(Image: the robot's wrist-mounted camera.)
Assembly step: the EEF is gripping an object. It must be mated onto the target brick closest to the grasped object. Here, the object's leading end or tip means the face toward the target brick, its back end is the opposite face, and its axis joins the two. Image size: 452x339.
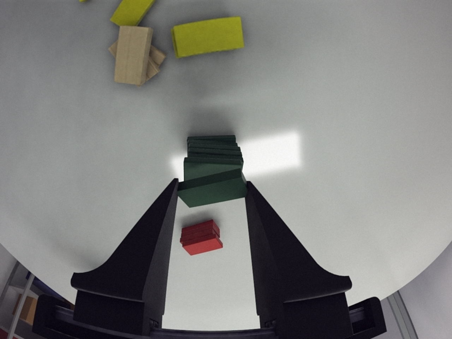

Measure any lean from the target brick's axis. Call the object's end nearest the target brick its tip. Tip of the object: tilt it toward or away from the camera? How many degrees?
Away, 16°
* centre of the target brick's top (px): (212, 175)
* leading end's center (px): (212, 185)
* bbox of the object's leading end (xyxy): [175, 167, 249, 199]
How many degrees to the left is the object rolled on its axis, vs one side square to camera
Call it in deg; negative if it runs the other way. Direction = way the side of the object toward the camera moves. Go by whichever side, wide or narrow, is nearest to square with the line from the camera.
21
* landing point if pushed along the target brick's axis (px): (212, 164)
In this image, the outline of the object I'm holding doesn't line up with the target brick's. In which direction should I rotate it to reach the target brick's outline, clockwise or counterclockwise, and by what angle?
Clockwise, 25°.
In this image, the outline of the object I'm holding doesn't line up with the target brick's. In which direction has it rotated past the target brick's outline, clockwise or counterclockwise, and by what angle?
Counterclockwise, 25°.
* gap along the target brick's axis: 23.0 mm
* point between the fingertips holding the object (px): (212, 183)
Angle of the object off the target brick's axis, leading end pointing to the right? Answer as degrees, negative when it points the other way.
1
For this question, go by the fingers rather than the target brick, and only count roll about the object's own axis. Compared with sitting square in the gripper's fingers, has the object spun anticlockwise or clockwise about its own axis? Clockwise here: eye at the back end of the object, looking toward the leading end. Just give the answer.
anticlockwise
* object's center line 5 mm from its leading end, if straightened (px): (212, 190)
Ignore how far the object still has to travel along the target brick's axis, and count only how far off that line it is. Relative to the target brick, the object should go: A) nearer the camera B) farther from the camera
B
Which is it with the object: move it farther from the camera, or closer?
Move it farther from the camera, 9.2 mm.
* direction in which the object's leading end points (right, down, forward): [-0.03, -0.78, 0.63]
